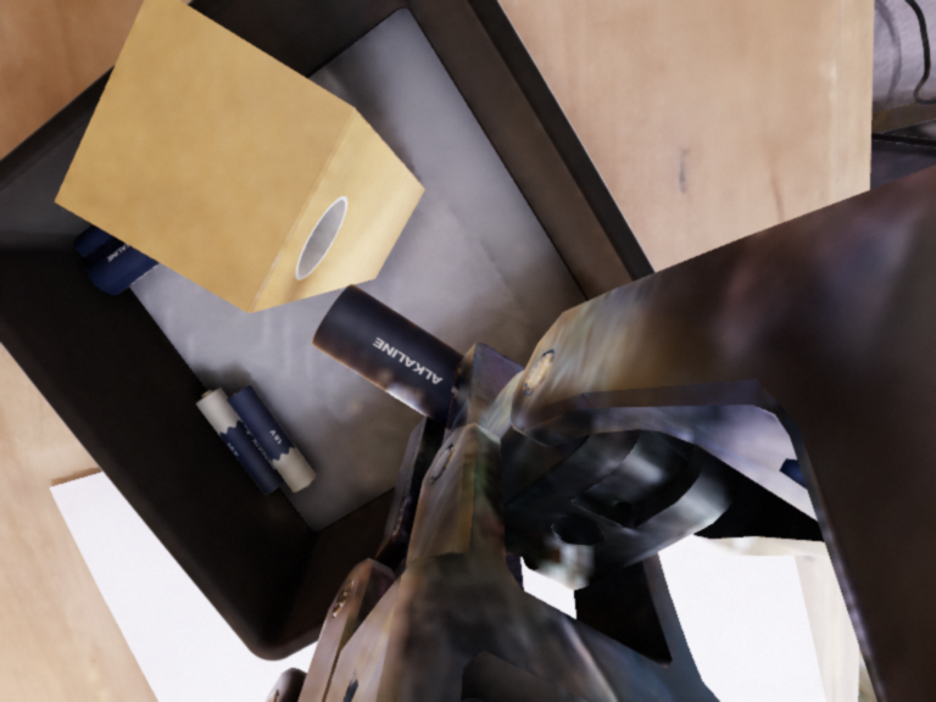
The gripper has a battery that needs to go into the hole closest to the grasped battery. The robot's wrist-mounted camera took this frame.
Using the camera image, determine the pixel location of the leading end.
(331, 313)
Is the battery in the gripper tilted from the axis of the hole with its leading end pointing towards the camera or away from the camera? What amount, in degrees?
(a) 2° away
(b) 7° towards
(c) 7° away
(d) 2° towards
d
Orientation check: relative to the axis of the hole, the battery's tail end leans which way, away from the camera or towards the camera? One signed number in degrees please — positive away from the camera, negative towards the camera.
+2
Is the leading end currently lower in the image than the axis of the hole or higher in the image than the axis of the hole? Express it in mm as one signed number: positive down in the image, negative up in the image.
+11.4
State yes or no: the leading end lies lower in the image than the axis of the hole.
yes
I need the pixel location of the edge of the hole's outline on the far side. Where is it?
(329, 245)
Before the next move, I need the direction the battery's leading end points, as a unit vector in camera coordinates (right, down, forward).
[-0.84, -0.54, -0.11]
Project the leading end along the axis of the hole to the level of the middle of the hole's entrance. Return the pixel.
(292, 291)
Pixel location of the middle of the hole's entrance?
(322, 238)
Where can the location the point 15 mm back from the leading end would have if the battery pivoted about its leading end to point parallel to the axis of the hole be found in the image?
(399, 353)
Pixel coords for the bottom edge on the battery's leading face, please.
(311, 344)
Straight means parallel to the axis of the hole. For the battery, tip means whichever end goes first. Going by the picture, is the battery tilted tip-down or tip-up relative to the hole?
tip-up
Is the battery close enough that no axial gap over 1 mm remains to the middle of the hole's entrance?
no
